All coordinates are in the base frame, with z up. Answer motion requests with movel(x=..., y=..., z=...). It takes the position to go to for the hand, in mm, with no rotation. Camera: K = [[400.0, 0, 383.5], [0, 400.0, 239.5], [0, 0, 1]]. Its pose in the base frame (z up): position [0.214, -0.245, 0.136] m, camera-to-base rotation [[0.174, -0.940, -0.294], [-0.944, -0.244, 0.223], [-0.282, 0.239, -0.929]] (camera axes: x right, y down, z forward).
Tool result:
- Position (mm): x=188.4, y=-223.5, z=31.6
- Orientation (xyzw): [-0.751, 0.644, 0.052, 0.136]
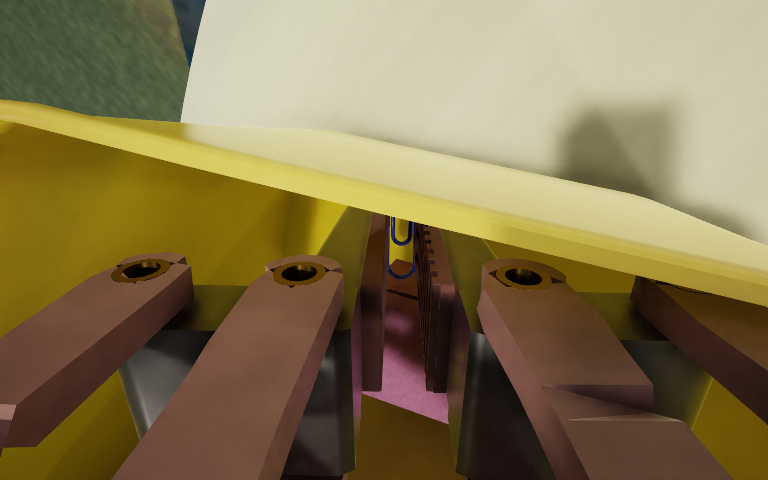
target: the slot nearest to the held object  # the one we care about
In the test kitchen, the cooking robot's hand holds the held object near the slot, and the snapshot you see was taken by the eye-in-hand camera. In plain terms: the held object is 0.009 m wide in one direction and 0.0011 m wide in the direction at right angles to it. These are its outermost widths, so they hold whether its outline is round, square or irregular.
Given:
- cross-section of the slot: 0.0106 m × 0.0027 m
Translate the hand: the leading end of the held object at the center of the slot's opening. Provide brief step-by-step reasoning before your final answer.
Now at x=188.4, y=-223.5, z=31.6
Move by x=-4.6, y=-1.7, z=-0.6
x: 188.4 - 4.6 = 183.8
y: -223.5 - 1.7 = -225.2
z: 31.6 - 0.6 = 31.0
Final answer: movel(x=183.8, y=-225.2, z=31.0)
